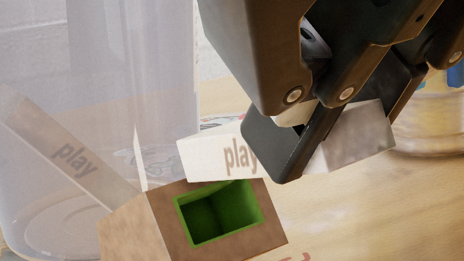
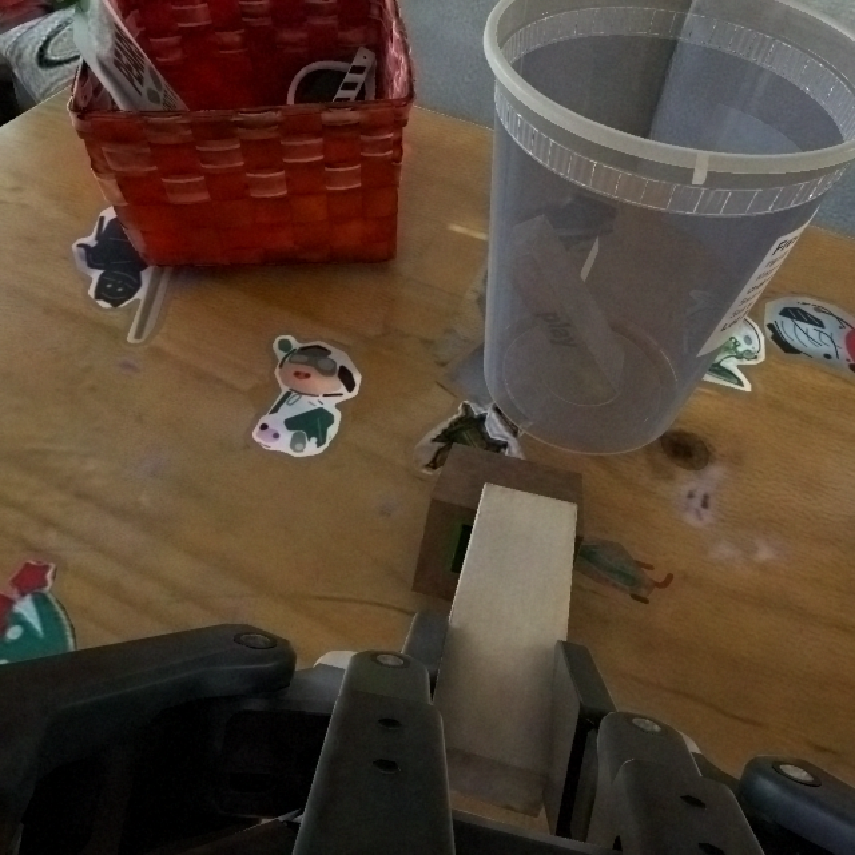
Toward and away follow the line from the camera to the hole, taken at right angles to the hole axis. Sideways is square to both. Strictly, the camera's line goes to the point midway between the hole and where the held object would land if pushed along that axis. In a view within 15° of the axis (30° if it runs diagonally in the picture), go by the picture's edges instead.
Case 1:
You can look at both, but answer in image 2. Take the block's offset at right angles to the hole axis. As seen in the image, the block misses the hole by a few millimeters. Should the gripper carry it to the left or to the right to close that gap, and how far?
To the left, 4.8 mm
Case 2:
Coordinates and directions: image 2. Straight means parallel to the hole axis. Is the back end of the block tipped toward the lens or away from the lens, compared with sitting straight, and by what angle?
Away from the lens, 13.3°
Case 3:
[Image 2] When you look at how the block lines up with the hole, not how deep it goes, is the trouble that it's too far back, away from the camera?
No
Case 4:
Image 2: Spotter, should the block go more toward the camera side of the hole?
No
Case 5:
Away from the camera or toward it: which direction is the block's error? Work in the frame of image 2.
Toward the camera.
